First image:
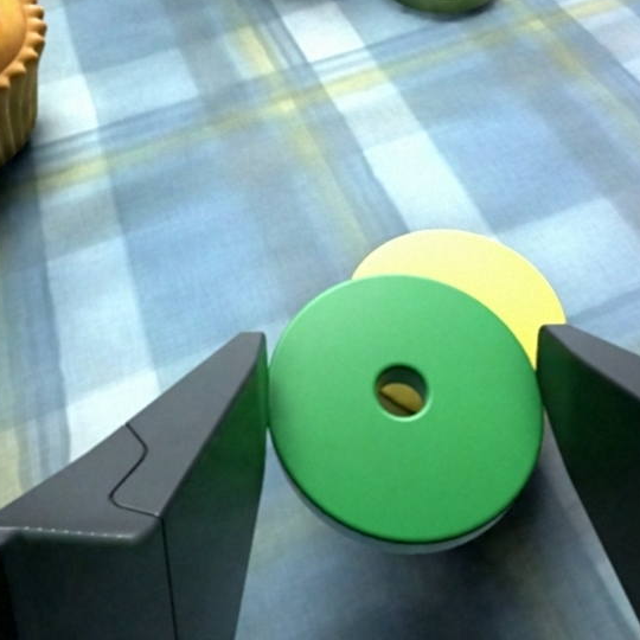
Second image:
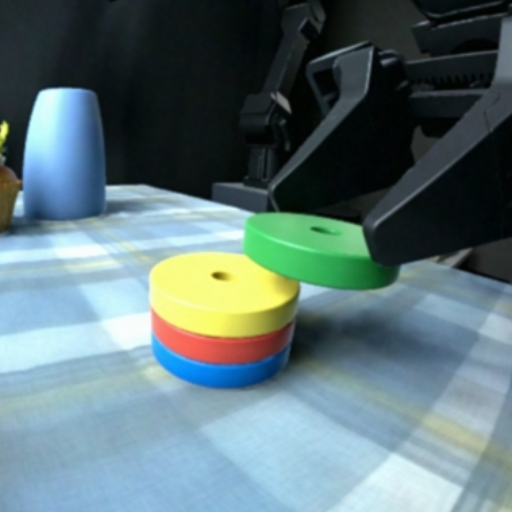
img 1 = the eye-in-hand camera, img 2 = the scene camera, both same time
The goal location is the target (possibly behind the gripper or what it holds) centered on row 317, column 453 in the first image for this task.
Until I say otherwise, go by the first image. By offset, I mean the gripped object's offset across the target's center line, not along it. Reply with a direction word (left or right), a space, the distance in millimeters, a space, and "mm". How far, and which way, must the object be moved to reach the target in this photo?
right 5.6 mm

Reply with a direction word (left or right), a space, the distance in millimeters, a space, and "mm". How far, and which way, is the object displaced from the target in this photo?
left 5.6 mm

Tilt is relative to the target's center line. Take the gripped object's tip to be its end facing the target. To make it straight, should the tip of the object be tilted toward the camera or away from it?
The tip should be tilted 3° toward the camera.

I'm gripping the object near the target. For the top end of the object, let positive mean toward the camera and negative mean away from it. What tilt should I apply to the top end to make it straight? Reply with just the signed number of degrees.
-3

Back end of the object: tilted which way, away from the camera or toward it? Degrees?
Toward the camera, 3°

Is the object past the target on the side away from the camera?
No

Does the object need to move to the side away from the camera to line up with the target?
Yes
